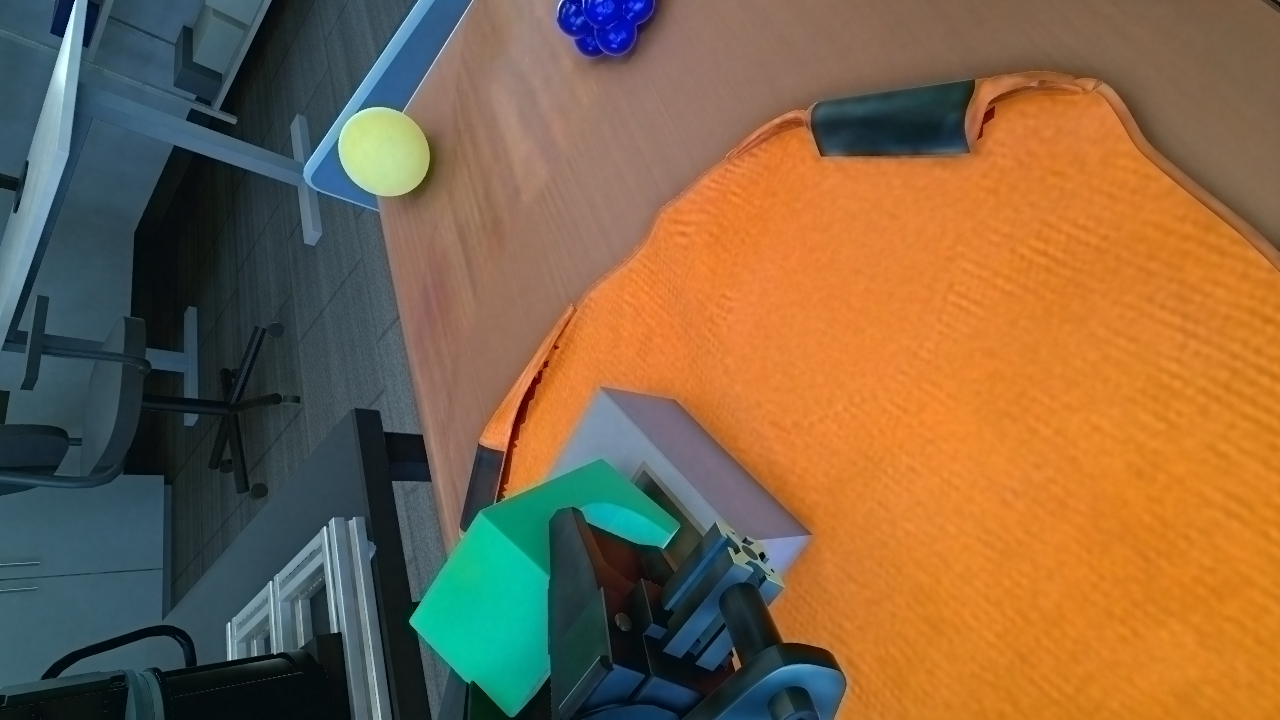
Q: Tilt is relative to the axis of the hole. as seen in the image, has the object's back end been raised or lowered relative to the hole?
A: it's been lowered.
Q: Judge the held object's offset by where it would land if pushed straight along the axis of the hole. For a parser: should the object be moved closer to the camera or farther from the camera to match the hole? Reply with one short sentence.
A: It should be moved closer to the camera.
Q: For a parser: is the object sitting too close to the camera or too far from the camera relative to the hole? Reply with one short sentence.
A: It is too far from the camera.
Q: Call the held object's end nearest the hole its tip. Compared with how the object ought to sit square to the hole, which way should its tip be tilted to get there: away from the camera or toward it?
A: Toward it
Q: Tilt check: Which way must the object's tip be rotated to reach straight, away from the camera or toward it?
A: The tip must be rotated 19° toward the camera.
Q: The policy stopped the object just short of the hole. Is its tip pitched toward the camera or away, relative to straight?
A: Its tip is pitched away from the camera.
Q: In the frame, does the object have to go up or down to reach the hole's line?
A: It has to go down in the frame.
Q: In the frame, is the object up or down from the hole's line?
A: It's up from the line in the frame.
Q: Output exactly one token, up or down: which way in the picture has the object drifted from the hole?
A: up
